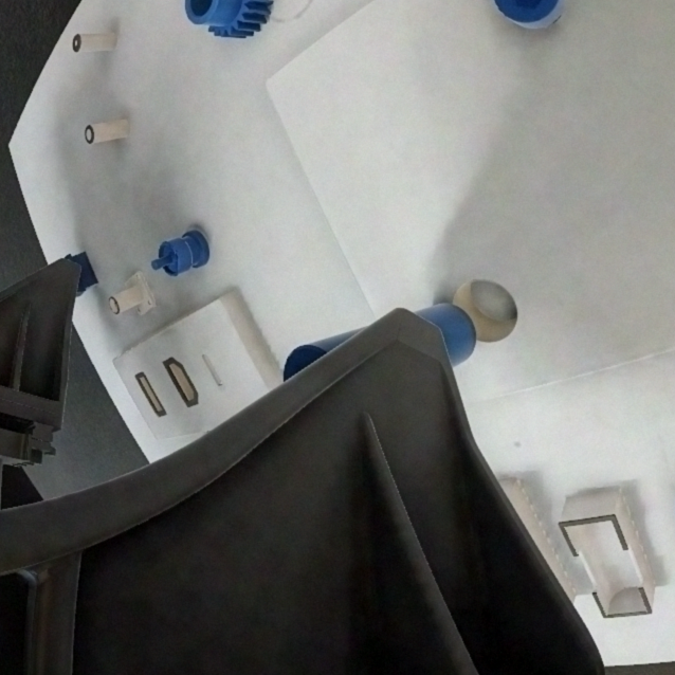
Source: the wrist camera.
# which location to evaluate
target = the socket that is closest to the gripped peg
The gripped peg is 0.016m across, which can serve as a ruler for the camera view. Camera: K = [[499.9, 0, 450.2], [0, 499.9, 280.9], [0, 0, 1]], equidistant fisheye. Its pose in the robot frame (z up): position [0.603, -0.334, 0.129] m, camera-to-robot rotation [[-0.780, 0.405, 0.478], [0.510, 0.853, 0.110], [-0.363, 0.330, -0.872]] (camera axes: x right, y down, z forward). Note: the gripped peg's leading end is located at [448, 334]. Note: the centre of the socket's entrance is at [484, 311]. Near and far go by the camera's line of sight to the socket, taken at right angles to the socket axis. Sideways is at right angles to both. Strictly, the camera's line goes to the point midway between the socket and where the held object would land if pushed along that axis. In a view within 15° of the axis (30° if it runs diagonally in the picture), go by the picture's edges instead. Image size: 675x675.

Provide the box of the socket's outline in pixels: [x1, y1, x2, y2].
[452, 279, 516, 342]

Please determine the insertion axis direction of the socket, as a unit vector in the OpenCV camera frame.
[0.36, -0.33, 0.87]

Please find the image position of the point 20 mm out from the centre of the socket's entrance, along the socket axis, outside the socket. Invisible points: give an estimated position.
[455, 347]

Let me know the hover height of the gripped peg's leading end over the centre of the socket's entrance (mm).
3.6

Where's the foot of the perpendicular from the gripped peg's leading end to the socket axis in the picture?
[479, 317]

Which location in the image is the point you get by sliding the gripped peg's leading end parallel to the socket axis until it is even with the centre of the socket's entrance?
[453, 328]

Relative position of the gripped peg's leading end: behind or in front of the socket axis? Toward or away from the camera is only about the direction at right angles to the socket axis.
Behind

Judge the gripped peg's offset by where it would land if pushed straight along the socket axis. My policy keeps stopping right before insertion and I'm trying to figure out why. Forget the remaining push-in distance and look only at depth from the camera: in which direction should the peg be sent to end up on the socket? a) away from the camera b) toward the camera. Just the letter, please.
b

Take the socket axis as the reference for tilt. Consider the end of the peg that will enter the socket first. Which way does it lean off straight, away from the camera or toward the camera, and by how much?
Away from the camera, 6°

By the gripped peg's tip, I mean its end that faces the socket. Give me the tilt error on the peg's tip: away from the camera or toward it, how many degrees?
Away from the camera, 6°

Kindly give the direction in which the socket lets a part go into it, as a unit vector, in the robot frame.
[0.00, 0.00, -1.00]

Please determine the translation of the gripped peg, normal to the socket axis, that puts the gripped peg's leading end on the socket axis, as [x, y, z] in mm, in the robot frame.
[-10.1, -0.6, 0.0]

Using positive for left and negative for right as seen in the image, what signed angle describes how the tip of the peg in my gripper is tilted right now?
-13°

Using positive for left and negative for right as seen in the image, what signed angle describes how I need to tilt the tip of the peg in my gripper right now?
13°

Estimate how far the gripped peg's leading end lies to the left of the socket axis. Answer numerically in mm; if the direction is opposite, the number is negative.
3.3

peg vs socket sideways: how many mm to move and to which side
3.3 mm, right
